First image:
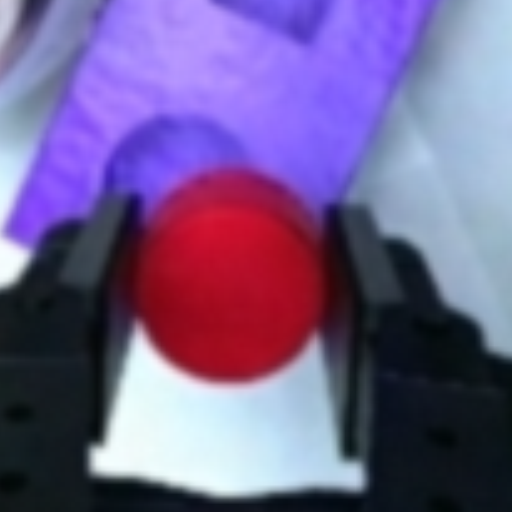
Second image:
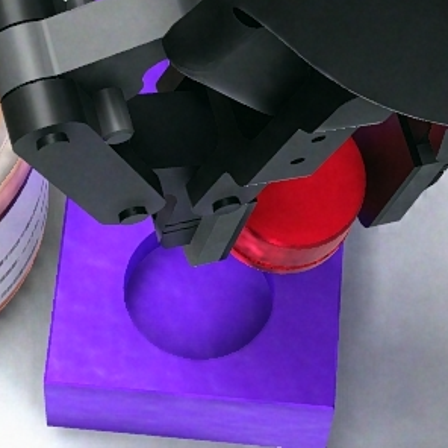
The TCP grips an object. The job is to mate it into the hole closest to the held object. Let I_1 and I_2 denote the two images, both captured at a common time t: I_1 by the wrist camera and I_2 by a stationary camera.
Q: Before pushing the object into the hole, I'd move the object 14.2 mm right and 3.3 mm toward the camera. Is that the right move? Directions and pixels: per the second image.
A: Not yet. That move goes the wrong way. Swing the object's back end 8° left and 7° away from the camera, pivoting on its leading end. Shift the object 14.2 mm left and 3.3 mm toward the camera. Then slide it straight in.
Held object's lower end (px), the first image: (231, 256)
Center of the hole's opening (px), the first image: (179, 193)
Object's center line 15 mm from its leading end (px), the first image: (228, 298)
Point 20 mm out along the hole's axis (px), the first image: (163, 213)
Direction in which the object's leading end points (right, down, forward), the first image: [0.03, -0.18, 0.98]
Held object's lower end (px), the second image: (278, 200)
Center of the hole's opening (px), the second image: (199, 287)
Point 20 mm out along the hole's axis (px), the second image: (202, 245)
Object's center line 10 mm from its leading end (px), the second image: (288, 182)
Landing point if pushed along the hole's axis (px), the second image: (267, 281)
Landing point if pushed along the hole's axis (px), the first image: (248, 211)

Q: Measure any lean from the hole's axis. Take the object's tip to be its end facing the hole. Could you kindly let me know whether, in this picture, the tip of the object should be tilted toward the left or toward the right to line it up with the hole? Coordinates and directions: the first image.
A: The tip should be tilted toward the right.

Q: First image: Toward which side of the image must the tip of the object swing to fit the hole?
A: Right

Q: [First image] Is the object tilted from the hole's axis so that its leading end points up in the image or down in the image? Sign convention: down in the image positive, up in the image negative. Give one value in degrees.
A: -10

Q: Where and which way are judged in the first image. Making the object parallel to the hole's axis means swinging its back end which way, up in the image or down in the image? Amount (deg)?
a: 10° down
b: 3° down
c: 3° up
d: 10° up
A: d
